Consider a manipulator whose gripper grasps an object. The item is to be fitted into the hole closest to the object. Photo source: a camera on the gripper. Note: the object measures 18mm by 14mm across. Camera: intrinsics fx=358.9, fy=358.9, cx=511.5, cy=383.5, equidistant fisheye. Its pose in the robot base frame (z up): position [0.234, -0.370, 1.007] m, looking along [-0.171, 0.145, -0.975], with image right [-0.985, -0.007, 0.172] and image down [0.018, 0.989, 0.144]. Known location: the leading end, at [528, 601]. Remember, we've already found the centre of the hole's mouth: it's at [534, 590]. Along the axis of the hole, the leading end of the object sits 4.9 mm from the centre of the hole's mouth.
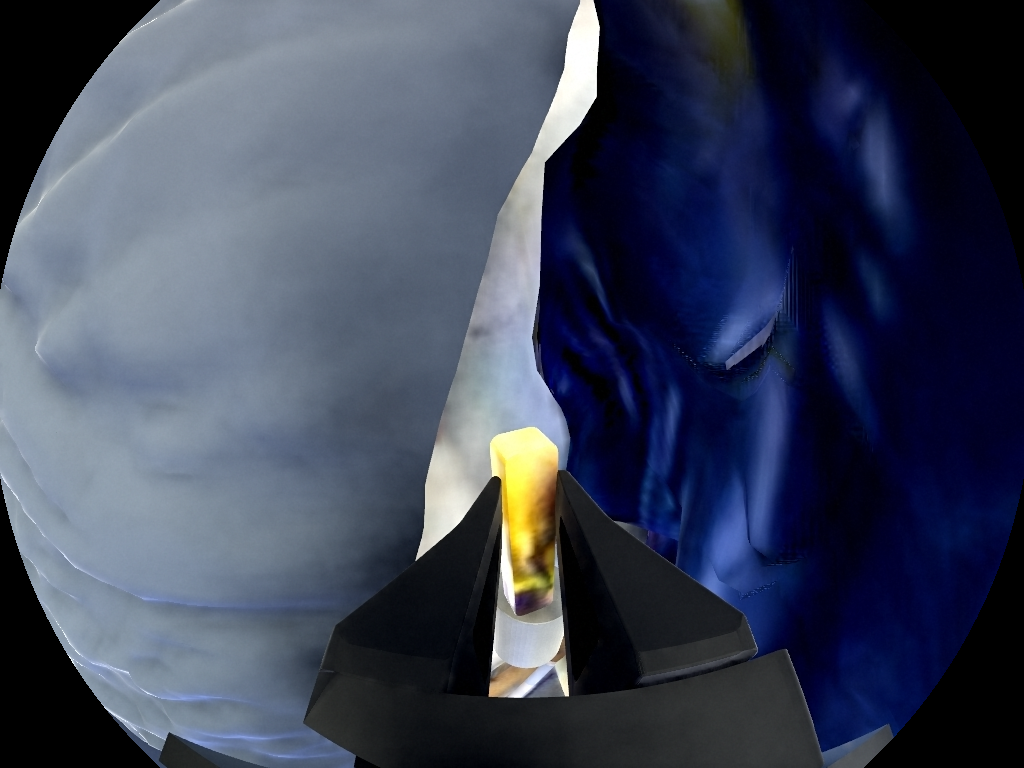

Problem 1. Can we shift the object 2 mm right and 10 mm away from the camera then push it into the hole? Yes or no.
No. Swing the object's rear end 5° right, pivoting on its leading end. Twist it 13° clockwise, as seen from its rear end. Then make that move, and guide it straight in.

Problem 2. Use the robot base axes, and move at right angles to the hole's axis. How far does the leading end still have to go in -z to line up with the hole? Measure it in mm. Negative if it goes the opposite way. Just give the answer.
9

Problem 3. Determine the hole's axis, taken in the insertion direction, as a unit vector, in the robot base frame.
[0.00, 0.98, -0.22]

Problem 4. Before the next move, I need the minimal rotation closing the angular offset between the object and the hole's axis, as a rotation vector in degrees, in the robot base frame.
[-1, -1, -5]

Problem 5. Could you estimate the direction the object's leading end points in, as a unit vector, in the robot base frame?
[-0.09, 0.97, -0.21]

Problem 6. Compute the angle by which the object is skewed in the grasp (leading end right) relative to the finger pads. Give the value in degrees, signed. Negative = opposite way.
2

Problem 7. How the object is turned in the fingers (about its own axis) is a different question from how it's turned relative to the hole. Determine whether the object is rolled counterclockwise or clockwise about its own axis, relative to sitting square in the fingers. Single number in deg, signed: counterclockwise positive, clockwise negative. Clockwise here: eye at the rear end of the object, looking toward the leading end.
24

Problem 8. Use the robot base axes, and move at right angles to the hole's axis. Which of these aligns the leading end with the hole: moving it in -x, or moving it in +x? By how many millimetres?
-x, 5 mm
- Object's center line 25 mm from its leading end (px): [527, 567]
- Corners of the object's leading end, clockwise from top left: [505, 595], [538, 584], [551, 605], [517, 618]
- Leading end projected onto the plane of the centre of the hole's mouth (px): [527, 606]
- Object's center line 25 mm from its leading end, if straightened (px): [533, 567]
